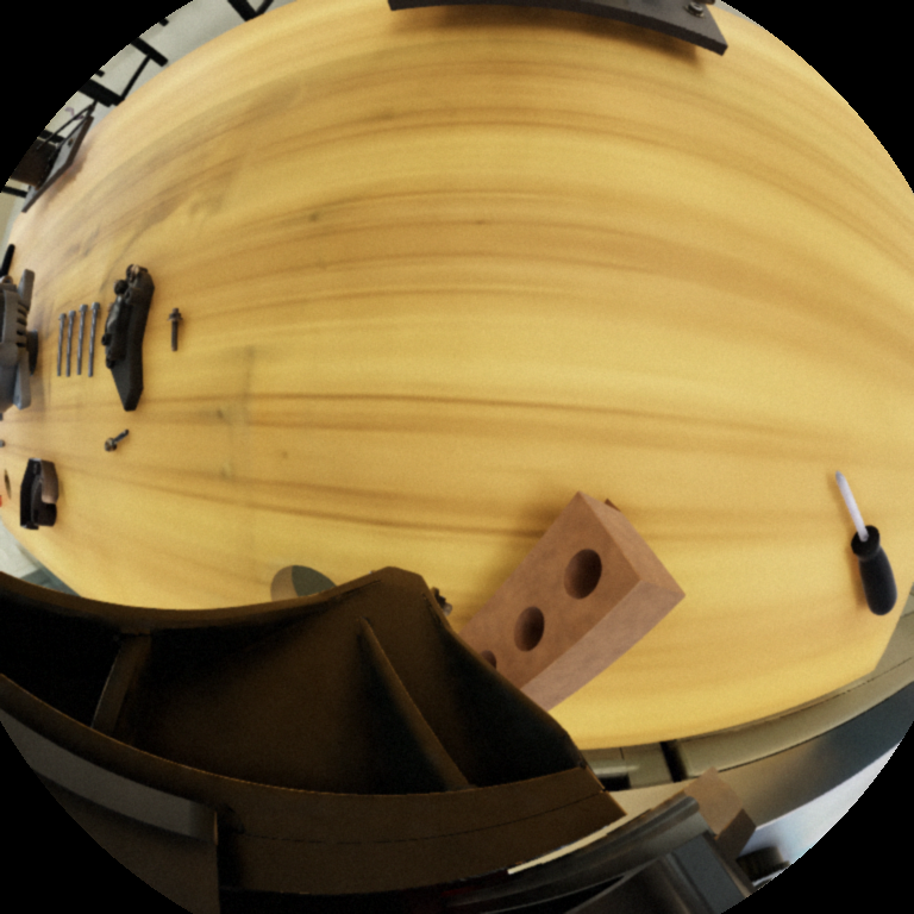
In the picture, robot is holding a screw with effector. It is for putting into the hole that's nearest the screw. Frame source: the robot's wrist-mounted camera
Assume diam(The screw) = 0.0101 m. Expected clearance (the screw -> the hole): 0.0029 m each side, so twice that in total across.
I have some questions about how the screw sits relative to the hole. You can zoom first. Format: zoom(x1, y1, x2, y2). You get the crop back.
zoom(400, 530, 580, 710)
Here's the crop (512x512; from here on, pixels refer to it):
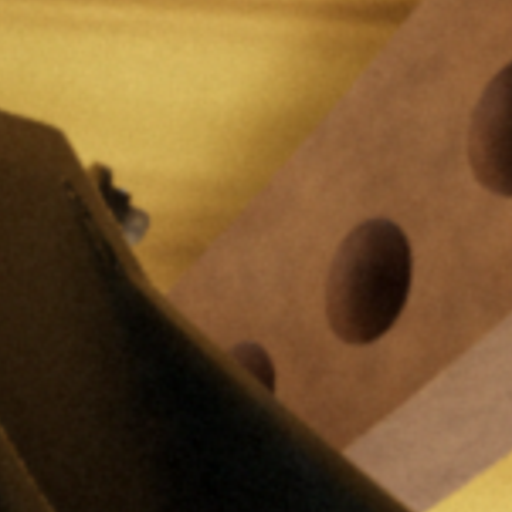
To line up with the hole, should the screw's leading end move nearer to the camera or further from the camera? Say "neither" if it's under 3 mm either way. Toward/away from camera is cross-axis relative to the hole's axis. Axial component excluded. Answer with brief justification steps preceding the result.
Leading end at [142, 229], hole at [366, 281]
Gap along the axis ≈ 27.3 mm
Pushed straight in, it lands at [338, 277]
Its miss has a component of 27.6 px further from the camera
Scale that way ≈ 5.07 px/mm
Offset = 27.6 / 5.07 = 5.4 mm
Answer: nearer
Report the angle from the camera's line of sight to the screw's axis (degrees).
72 degrees
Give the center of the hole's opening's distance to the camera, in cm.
12.6 cm
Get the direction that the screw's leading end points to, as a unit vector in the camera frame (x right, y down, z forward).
[0.87, 0.47, 0.15]
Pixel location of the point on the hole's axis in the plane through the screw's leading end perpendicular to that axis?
[164, 233]
